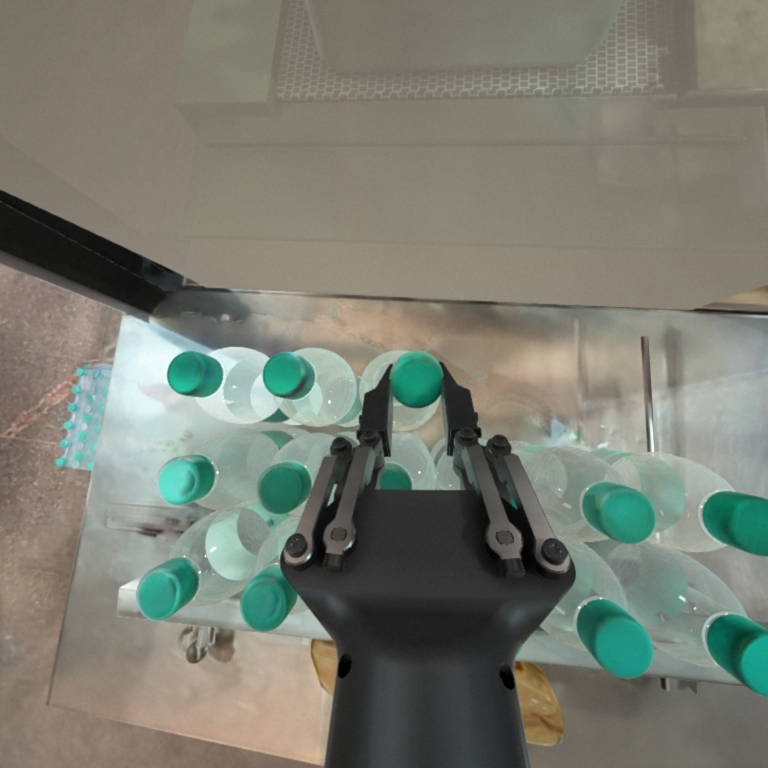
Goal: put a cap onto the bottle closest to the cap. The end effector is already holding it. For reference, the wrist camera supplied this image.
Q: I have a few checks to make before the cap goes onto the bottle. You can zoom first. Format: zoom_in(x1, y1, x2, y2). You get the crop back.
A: zoom_in(340, 300, 480, 440)
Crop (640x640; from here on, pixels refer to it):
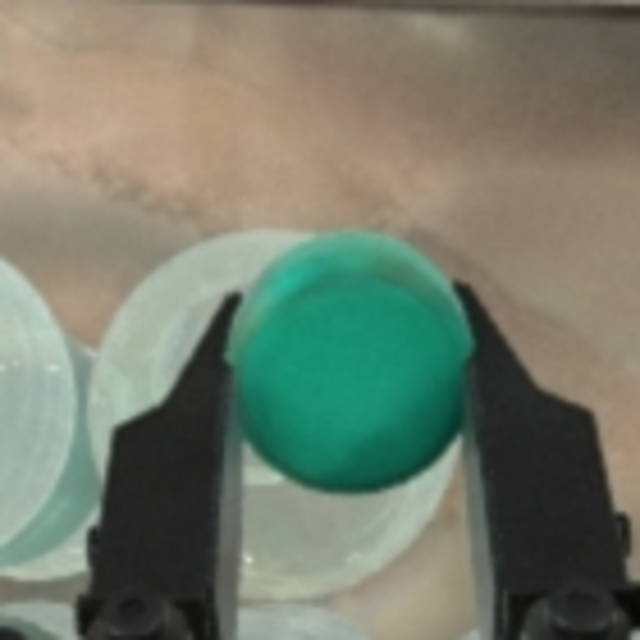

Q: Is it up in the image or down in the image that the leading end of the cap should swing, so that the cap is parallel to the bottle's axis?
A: down

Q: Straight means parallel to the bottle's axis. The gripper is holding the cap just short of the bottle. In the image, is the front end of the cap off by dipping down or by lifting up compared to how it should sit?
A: up

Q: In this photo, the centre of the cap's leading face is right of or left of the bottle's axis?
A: right

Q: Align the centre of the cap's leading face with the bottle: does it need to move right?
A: no

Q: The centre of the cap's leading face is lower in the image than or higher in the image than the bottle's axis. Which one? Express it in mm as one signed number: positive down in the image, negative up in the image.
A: 0
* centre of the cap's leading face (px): (349, 347)
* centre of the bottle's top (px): (250, 360)
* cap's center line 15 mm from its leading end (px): (349, 376)
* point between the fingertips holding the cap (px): (347, 298)
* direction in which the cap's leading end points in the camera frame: [0.10, -0.26, 0.96]
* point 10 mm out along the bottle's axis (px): (245, 349)
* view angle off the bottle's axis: 9°

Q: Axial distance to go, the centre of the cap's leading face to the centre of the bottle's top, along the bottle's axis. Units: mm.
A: Hard to tell from nearly end-on: about 2 to 24 mm. A look from the side would help.
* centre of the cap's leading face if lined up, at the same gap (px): (246, 350)
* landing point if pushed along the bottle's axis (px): (348, 357)
